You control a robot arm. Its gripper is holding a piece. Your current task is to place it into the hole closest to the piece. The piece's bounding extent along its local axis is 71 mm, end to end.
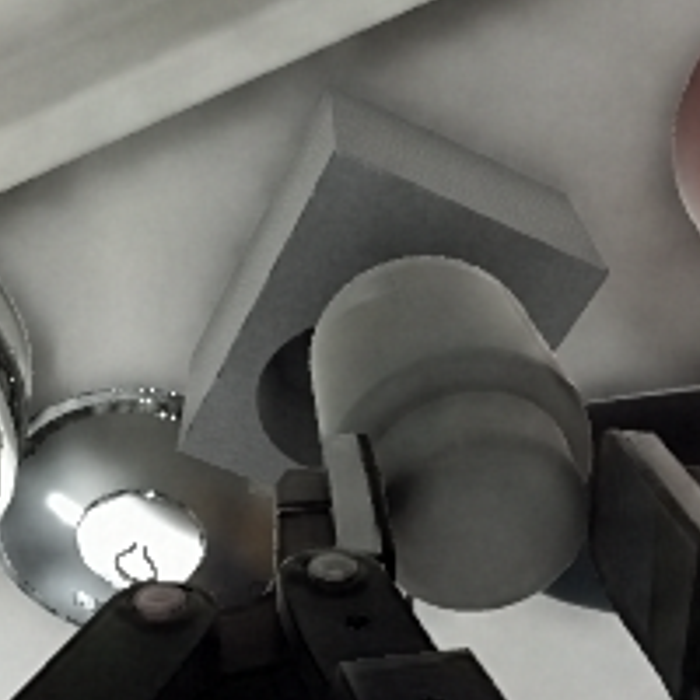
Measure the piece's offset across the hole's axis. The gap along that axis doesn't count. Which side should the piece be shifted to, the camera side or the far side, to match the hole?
The far side, 22.8 mm.
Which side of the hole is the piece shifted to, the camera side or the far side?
The camera side, 22.8 mm.
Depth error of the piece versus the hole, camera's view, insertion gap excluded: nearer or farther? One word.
nearer
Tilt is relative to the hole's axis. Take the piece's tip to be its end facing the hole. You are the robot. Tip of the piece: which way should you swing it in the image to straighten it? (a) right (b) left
a
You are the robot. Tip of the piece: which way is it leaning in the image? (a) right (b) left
b
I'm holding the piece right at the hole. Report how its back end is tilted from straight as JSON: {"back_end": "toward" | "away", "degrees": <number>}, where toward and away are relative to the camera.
{"back_end": "toward", "degrees": 10.2}
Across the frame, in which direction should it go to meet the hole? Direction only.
left
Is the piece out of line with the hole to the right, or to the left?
right
